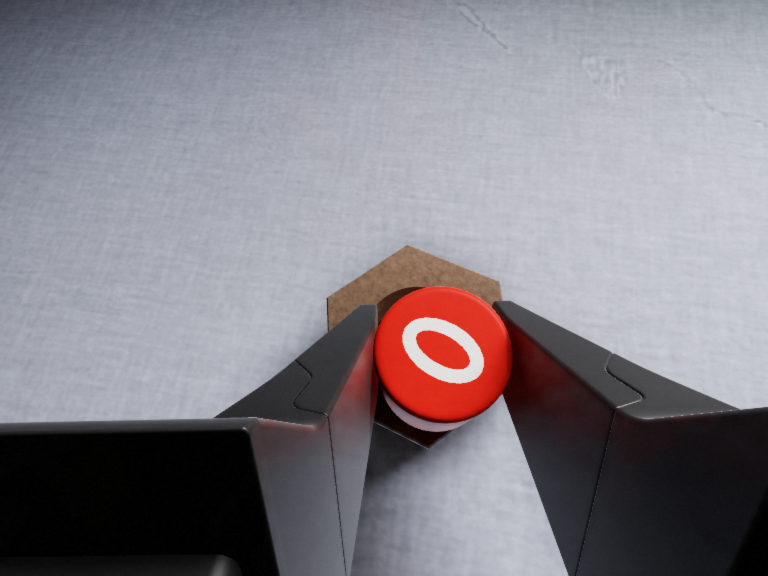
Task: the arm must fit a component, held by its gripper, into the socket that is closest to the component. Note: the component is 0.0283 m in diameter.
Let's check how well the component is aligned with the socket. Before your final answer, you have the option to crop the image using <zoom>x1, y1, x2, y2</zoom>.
<zoom>320, 210, 610, 500</zoom>
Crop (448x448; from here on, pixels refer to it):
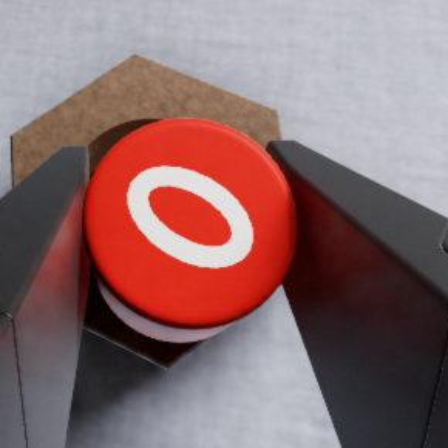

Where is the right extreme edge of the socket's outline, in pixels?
[235, 196]

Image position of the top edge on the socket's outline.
[148, 118]

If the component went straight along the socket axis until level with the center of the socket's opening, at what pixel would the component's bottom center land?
[175, 256]

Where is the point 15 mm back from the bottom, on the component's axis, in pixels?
[182, 237]

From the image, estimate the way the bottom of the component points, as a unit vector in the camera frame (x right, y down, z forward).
[0.04, 0.36, 0.93]

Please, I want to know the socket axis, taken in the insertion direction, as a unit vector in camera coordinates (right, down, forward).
[0.07, 0.34, 0.94]

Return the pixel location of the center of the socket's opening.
[150, 197]

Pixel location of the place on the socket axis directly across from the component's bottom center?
[150, 196]

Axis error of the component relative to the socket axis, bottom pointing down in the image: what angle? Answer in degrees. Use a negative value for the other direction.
1

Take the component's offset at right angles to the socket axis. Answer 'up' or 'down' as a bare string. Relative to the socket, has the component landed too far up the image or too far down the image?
down

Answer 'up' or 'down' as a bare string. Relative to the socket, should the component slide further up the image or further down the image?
up

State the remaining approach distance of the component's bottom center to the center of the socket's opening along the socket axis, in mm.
Hard to tell when looking along the axis: probably 0 to 9 mm. A look from the side would help.

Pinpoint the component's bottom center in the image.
[176, 255]

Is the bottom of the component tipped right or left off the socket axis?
left

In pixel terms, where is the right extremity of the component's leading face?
[260, 254]

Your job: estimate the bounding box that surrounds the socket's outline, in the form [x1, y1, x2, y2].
[66, 118, 235, 283]
